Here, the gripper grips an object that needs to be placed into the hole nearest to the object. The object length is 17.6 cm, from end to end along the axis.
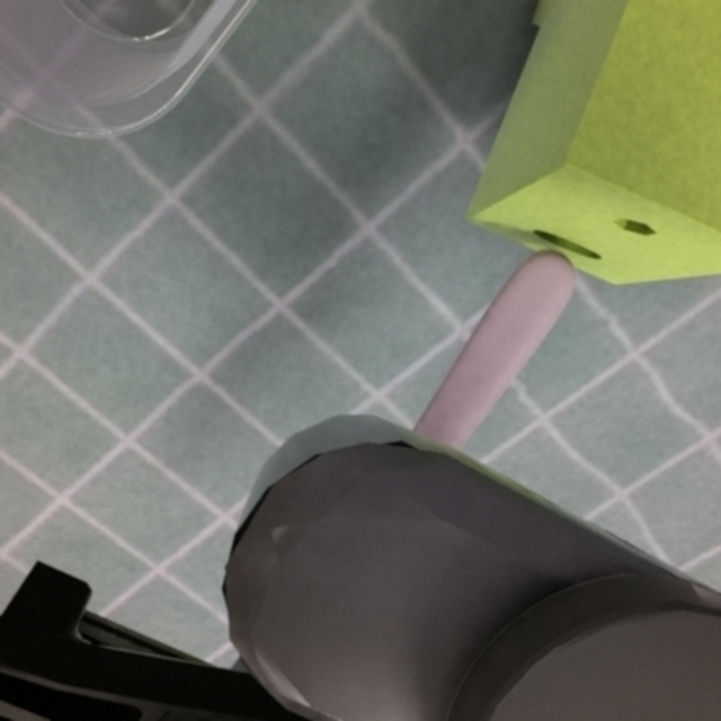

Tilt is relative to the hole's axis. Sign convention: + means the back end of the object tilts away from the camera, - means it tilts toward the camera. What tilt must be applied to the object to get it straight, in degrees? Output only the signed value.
-15.4
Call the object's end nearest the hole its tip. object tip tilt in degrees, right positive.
13.6
